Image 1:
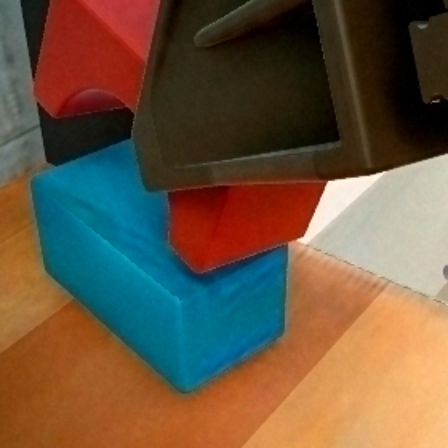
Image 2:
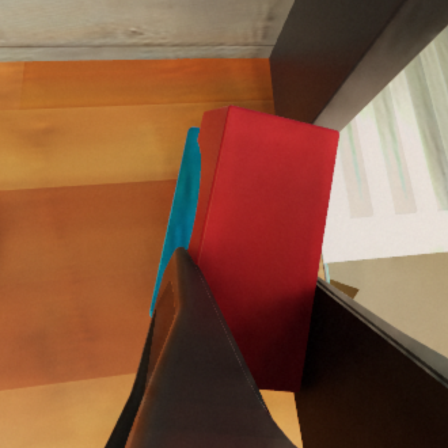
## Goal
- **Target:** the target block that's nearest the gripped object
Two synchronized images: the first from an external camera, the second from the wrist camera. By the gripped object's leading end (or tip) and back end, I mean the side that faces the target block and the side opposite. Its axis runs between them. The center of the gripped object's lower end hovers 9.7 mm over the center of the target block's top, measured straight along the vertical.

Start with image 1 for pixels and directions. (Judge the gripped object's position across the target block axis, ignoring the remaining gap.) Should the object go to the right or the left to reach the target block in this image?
The left
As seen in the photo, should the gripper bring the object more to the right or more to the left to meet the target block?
It should bring it more to the left.
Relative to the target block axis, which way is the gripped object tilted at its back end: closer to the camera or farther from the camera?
closer
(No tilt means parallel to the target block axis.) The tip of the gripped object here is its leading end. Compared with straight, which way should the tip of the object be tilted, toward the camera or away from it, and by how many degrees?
Toward the camera, 5°
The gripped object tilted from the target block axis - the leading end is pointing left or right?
left
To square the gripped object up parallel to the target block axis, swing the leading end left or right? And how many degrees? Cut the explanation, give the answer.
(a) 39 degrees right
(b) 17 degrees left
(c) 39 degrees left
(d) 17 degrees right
d
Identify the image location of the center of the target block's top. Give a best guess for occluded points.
(155, 205)
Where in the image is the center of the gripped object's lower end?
(167, 167)
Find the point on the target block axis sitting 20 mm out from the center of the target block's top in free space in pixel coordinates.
(149, 127)
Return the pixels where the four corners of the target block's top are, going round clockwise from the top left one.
(25, 174), (136, 132), (292, 238), (178, 299)
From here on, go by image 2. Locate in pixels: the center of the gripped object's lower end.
(230, 224)
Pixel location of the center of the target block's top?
(218, 221)
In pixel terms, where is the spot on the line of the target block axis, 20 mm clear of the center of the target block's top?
(224, 214)
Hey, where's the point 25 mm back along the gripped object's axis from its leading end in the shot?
(258, 243)
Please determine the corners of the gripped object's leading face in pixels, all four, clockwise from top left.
(203, 110), (295, 132), (258, 344), (153, 332)
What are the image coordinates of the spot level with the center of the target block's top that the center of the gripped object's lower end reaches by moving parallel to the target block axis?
(226, 227)
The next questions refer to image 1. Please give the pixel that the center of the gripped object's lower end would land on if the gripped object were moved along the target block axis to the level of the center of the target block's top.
(169, 203)
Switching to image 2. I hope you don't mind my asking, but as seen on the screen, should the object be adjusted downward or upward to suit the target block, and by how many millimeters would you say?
Upward, 1.7 mm
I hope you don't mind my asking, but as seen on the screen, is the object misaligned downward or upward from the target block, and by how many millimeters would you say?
Downward, 1.7 mm
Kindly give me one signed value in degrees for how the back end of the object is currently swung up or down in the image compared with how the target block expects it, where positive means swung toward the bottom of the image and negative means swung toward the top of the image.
+15°
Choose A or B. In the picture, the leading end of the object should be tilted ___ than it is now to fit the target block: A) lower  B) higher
A
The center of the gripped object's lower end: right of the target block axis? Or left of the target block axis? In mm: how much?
right, 2.7 mm
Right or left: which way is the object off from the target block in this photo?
It's off to the right.
